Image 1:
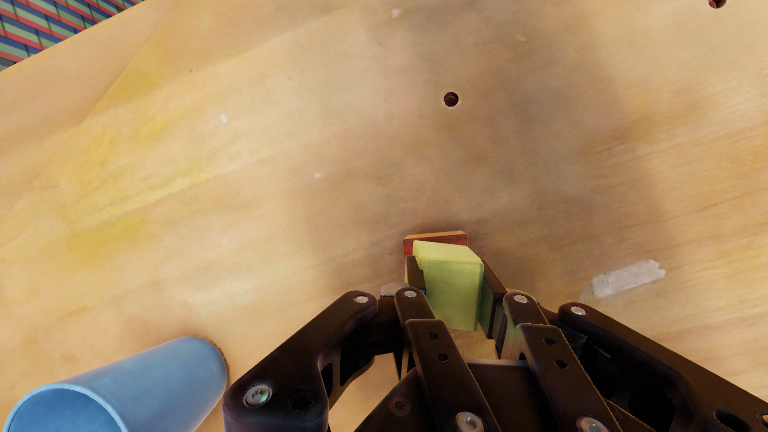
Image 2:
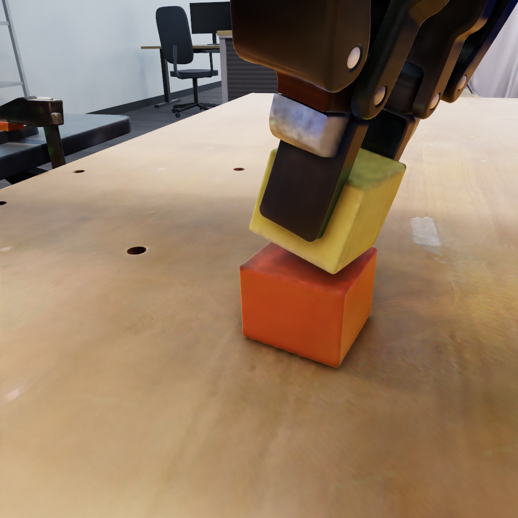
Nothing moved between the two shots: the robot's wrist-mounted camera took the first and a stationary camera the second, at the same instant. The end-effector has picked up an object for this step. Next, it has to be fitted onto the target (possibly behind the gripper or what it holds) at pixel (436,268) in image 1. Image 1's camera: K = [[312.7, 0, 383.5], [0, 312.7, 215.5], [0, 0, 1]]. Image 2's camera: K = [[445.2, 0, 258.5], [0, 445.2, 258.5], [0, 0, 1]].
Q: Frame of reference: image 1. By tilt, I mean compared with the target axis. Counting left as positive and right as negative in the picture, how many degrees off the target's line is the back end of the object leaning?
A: -2°
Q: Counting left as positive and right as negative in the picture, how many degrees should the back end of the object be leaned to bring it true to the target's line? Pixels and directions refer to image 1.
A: 2°
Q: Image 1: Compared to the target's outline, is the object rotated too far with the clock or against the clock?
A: with
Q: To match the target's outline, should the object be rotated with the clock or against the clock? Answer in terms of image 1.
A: against
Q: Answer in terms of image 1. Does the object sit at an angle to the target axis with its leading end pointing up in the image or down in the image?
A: Up
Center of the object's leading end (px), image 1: (438, 271)
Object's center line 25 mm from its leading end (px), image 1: (441, 291)
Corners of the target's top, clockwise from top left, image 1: (401, 239), (467, 233), (473, 299), (407, 302)
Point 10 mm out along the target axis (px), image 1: (437, 272)
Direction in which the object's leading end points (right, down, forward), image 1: [0.11, -0.21, 0.97]
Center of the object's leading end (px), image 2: (312, 238)
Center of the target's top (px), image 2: (310, 256)
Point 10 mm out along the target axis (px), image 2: (312, 229)
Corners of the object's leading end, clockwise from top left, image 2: (247, 230), (296, 208), (376, 246), (333, 276)
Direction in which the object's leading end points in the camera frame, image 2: [-0.16, 0.84, 0.52]
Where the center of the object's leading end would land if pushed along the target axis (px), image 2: (311, 255)
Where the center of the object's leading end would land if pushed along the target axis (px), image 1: (437, 268)
